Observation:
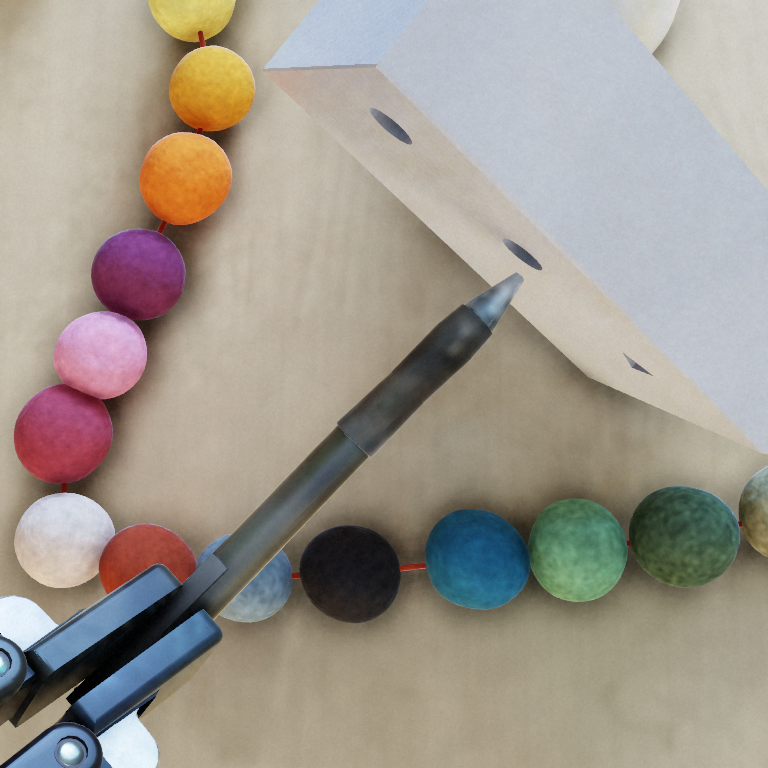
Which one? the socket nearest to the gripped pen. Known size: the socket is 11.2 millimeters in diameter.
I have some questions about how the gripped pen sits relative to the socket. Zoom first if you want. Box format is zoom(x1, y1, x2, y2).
zoom(350, 140, 600, 390)
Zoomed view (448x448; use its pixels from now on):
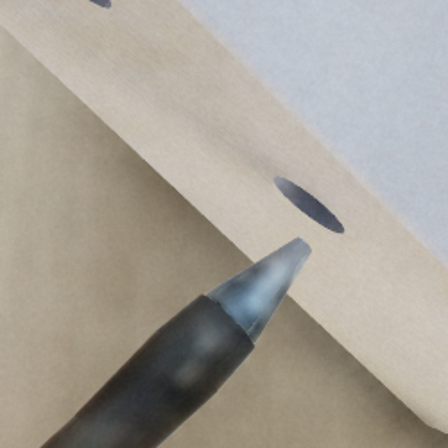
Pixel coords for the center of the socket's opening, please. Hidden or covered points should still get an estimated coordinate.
(308, 205)
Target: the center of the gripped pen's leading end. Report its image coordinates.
(305, 243)
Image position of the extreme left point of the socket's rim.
(272, 176)
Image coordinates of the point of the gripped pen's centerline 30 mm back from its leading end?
(128, 422)
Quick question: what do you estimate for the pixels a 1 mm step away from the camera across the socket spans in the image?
1.7
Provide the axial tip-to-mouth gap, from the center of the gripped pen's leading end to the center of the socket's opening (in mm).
5.9 mm
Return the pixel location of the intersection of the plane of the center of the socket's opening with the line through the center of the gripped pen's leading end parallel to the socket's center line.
(336, 204)
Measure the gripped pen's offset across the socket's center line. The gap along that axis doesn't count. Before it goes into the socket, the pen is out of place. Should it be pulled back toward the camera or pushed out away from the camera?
Pushed out
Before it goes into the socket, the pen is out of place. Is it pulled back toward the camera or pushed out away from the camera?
Pulled back
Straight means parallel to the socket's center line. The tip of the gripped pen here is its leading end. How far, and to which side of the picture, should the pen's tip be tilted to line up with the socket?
6° to the left
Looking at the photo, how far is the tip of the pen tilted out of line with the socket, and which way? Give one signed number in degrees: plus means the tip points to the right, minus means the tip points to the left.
6°
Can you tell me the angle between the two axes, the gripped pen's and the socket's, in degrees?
6 degrees
